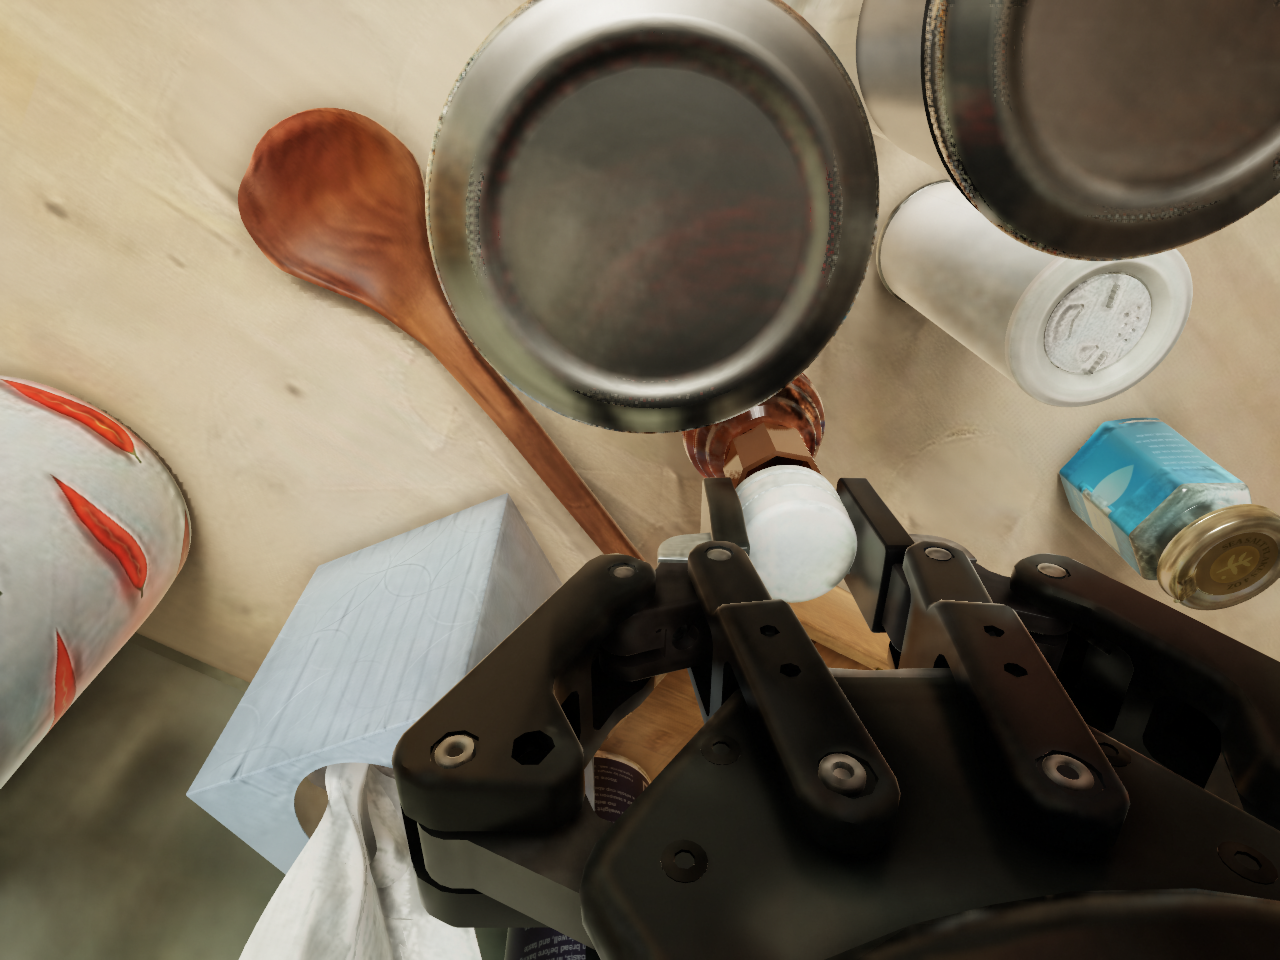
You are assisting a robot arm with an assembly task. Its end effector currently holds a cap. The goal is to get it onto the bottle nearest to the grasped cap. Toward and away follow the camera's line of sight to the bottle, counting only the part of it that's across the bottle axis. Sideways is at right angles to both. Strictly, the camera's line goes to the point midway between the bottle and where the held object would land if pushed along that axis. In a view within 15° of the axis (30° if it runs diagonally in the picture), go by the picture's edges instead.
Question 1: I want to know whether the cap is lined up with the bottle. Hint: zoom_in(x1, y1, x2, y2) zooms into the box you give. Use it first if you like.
zoom_in(720, 420, 910, 610)
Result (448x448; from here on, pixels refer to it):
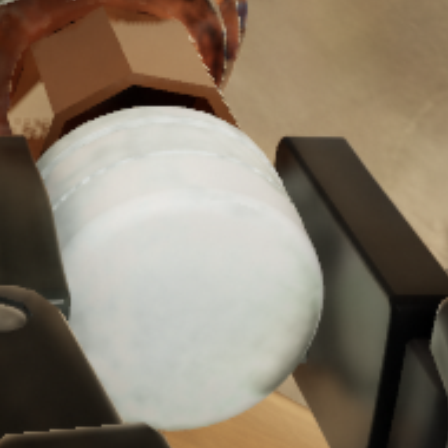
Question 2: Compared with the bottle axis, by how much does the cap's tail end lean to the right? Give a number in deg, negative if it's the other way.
0
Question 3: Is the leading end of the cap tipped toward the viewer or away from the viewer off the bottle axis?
Away
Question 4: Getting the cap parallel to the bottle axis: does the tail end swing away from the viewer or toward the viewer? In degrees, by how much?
Away, 6 degrees
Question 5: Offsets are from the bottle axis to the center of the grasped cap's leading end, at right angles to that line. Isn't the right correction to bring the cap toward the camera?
Yes
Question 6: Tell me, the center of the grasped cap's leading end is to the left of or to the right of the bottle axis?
Left
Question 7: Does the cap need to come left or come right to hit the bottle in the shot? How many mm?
Right, 1.7 mm
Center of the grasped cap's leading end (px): (145, 226)
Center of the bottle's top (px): (139, 169)
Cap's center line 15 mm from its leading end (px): (173, 297)
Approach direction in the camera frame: [-0.04, -0.51, 0.86]
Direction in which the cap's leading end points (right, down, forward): [0.00, -0.43, 0.90]
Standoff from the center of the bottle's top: 3.9 mm
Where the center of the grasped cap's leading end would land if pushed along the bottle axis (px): (138, 207)
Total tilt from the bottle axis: 6 degrees
